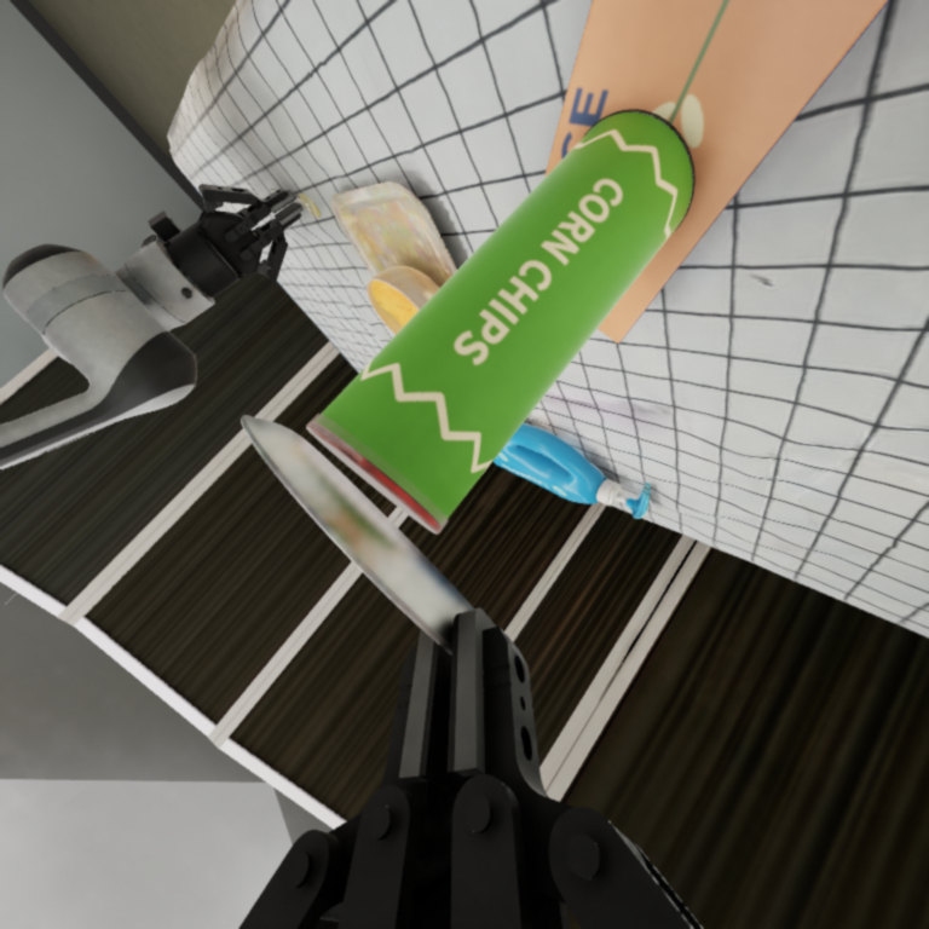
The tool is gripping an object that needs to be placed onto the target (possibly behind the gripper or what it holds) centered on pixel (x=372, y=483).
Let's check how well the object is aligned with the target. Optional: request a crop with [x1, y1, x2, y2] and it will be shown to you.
[180, 340, 580, 740]
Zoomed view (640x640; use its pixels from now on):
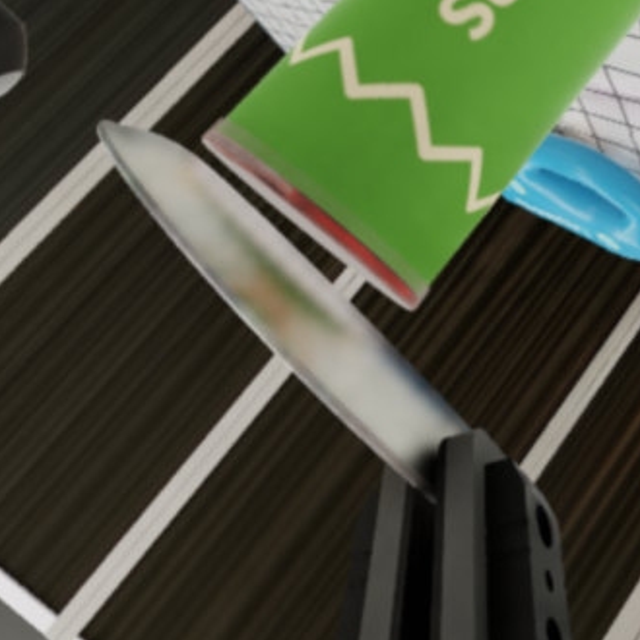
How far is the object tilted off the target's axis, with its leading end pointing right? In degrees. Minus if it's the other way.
+6.3
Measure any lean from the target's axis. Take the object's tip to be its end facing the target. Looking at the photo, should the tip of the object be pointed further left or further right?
It should be pointed further left.
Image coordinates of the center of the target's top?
[308, 230]
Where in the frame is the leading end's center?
[341, 299]
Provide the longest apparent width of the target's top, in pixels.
276
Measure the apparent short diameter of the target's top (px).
9
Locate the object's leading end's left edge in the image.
[185, 142]
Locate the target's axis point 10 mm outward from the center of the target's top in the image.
[282, 260]
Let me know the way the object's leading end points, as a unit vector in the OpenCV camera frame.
[0.69, -0.69, 0.21]
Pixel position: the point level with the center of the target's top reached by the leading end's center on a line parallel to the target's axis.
[362, 273]
